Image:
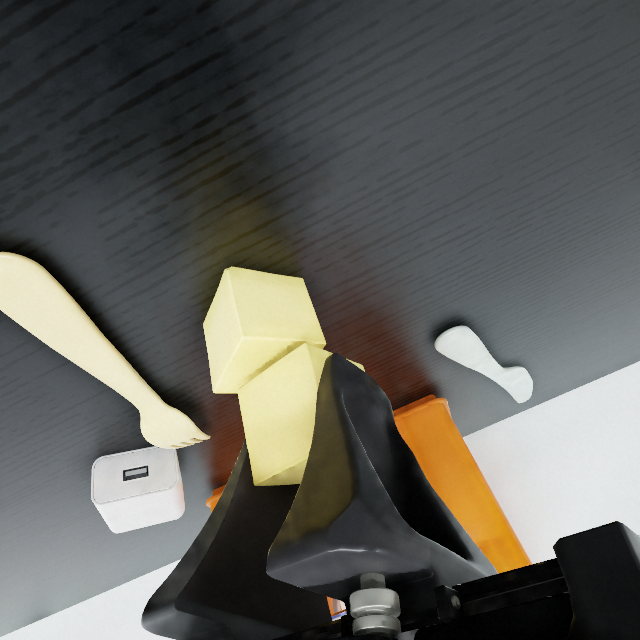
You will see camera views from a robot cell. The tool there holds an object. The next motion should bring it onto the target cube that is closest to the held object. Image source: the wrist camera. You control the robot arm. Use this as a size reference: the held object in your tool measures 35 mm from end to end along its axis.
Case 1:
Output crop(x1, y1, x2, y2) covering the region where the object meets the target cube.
crop(170, 260, 440, 530)
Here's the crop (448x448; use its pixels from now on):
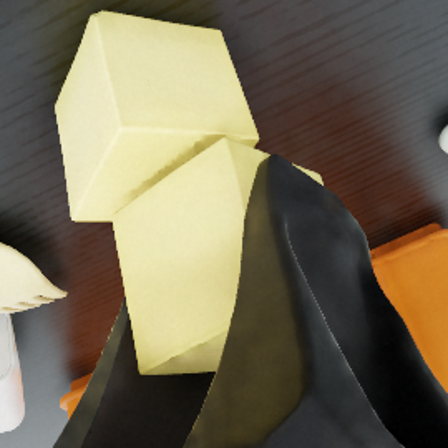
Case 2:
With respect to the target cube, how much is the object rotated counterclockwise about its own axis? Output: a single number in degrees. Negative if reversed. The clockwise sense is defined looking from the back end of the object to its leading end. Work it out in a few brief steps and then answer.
Across its leading end, its midline runs from (165, 227) to (275, 155)
Matched to the target cube, that would run from (186, 229) to (253, 150)
So it's rolled about 20° clockwise
Answer: -20
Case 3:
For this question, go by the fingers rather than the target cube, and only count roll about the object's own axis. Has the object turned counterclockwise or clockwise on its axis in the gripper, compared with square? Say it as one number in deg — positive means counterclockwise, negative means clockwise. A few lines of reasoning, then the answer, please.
Across its leading end, its midline runs from (165, 227) to (275, 155)
Square in the fingers, that would run from (168, 227) to (273, 154)
So it's rolled about 2° clockwise
Answer: -2
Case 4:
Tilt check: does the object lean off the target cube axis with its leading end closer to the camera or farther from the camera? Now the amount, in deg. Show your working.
If it were straight, the object would be seen about 59° from end-on
It's seen about 63° from end-on
Its back end leans 63 - 59 = 4° farther from the camera, so its leading end points closer to the camera
Answer: closer, 4°
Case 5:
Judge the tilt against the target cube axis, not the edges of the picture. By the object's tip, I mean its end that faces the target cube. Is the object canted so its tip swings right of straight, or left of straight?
Right
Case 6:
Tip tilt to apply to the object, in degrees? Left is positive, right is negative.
+3°
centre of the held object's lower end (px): (217, 193)
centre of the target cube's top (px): (165, 181)
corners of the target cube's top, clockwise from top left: (118, 127), (263, 139), (202, 224), (69, 223)
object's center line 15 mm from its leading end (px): (233, 255)
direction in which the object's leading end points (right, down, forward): [-0.24, -0.80, 0.56]
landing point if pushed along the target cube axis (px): (210, 168)
